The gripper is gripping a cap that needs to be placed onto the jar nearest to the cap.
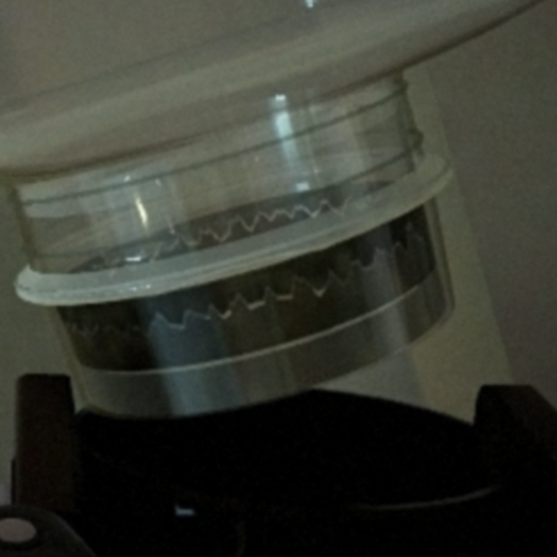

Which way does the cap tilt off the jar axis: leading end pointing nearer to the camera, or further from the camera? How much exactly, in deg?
3.0° further

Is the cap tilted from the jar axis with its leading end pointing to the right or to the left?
right

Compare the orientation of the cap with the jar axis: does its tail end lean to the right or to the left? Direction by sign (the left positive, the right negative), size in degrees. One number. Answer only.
+18.4

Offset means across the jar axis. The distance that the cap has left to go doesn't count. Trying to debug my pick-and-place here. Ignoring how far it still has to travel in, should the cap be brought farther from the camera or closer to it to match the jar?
Farther

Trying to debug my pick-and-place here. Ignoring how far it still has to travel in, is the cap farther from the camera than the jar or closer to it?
Closer
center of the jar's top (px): (261, 344)
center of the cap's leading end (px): (287, 435)
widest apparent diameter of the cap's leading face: 462 px
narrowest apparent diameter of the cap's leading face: 123 px
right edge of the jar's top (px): (453, 293)
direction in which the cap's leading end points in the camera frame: [0.03, -1.00, -0.09]
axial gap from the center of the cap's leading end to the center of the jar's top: 10.0 mm
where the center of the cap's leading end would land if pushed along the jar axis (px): (265, 359)
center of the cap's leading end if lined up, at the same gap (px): (282, 417)
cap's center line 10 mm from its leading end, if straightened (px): (309, 510)
